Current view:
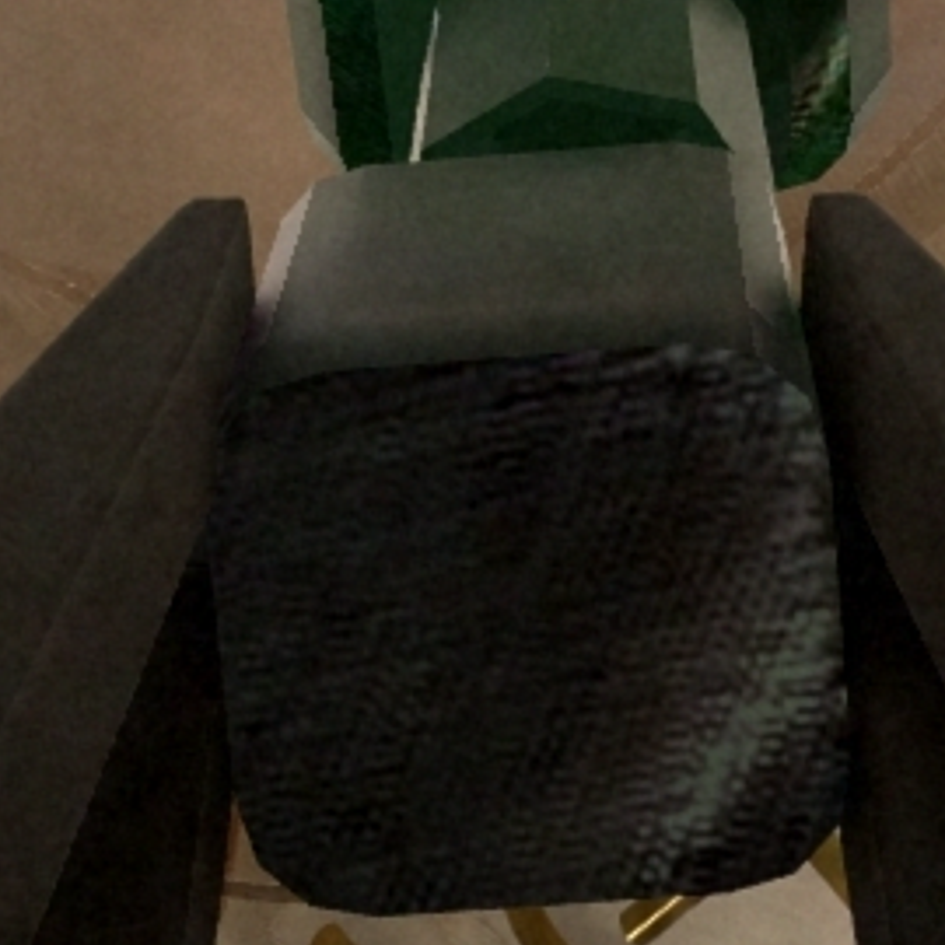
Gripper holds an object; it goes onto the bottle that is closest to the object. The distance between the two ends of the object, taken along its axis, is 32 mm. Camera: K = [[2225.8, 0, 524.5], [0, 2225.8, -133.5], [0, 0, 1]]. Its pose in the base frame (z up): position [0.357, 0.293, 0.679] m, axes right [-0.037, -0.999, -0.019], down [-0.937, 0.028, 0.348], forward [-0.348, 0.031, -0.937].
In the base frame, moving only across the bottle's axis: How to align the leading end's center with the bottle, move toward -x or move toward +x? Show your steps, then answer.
Move to the right ≈ 2.7 mm, along [-0.04, -1.00, 0.00]
Move further from the camera ≈ -5.8 mm, along [-1.00, 0.04, 0.00]
x: 2.7 × -0.04 + -5.8 × -1.0 = 5.7 mm
Answer: +x
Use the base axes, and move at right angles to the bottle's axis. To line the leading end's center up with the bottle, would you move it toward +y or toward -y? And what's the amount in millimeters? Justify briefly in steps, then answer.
Move to the right ≈ 2.7 mm, along [-0.04, -1.00, 0.00]
Move further from the camera ≈ -5.8 mm, along [-1.00, 0.04, 0.00]
y: 2.7 × -1.0 + -5.8 × 0.04 = -2.9 mm
Answer: -y, 2.9 mm
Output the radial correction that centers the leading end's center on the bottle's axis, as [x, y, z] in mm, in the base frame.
[5.6, -2.9, 0.0]
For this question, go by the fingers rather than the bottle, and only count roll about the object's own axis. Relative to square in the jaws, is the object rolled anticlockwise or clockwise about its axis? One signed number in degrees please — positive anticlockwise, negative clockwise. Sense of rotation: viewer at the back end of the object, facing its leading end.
5
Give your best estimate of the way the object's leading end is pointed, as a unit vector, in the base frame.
[-0.24, 0.01, -0.97]
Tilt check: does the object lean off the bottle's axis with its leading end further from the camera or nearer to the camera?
further
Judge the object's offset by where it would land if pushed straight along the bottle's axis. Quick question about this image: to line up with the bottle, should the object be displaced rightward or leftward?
It should be displaced rightward.
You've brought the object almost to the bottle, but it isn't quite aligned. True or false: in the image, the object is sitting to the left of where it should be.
True
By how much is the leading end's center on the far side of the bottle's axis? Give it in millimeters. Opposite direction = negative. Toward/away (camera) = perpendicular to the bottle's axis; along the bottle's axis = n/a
5.8
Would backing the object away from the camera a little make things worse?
Yes
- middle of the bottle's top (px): [585, 249]
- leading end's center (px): [540, 390]
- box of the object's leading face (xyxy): [264, 133, 811, 638]
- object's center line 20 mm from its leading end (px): [533, 526]
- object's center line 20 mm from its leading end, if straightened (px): [535, 613]
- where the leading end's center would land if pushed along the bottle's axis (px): [541, 330]
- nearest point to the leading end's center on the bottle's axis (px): [586, 306]
